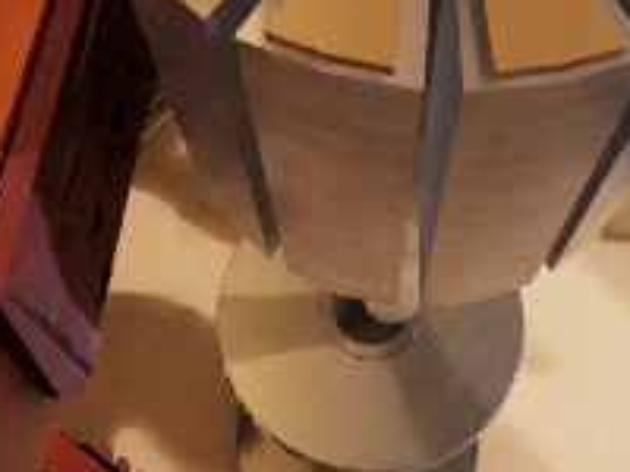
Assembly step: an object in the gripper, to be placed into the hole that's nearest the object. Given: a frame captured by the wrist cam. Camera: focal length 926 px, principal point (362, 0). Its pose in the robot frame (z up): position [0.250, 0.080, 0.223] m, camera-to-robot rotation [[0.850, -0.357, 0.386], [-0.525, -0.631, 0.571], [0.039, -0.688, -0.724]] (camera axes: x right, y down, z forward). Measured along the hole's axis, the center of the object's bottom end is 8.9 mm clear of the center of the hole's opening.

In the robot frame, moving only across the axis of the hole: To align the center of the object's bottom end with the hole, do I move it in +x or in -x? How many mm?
1.5 mm -x
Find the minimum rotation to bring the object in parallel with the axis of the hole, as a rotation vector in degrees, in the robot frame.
[-8, 7, 0]
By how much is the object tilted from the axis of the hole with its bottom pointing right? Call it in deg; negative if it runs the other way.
+1
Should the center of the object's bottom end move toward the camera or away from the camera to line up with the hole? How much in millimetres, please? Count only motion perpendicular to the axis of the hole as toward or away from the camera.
1.6 mm away
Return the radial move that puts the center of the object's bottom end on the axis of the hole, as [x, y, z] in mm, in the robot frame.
[-1.5, 3.3, 0.0]
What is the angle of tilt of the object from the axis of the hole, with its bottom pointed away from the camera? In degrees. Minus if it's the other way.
+11
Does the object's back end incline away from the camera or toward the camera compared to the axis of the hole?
Toward
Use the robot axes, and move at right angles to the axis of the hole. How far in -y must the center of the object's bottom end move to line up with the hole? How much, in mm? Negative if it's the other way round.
-3.3
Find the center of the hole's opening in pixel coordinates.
(371, 306)
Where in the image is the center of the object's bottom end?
(391, 294)
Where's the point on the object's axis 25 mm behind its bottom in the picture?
(396, 248)
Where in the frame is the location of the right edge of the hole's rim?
(409, 311)
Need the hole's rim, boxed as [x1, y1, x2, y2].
[333, 271, 409, 344]
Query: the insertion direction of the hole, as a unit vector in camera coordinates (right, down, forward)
[-0.04, 0.69, 0.72]
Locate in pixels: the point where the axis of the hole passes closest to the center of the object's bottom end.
(373, 283)
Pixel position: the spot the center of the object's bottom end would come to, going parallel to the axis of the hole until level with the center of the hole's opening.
(388, 317)
